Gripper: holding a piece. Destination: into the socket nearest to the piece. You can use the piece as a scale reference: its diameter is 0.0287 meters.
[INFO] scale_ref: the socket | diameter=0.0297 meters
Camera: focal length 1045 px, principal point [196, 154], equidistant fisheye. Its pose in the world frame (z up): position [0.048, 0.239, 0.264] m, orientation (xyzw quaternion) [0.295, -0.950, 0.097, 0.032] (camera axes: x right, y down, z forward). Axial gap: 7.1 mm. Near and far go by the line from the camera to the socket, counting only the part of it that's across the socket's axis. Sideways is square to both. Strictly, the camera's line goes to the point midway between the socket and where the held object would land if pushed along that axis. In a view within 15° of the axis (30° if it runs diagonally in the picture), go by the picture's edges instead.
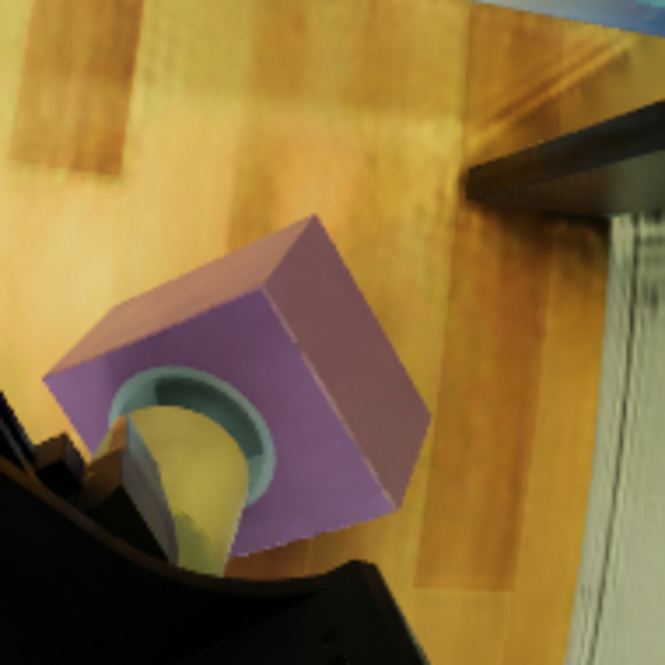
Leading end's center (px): [172, 473]
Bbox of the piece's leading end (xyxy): [98, 405, 248, 535]
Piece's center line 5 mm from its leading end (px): [166, 487]
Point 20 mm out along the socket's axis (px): [147, 503]
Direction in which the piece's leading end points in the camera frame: [0.20, -0.25, 0.95]
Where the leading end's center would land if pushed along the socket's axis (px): [187, 452]
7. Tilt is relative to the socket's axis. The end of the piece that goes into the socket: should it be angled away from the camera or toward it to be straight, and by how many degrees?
Toward the camera, 9°
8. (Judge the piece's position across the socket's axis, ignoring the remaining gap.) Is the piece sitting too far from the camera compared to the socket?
Yes
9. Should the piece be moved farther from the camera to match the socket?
No
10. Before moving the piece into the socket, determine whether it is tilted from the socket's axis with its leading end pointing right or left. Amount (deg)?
7 degrees left
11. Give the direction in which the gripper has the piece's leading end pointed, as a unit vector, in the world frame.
[-0.03, -0.51, -0.86]
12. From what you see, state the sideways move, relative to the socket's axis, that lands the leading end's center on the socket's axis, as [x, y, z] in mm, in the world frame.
[0.7, -1.8, 1.4]
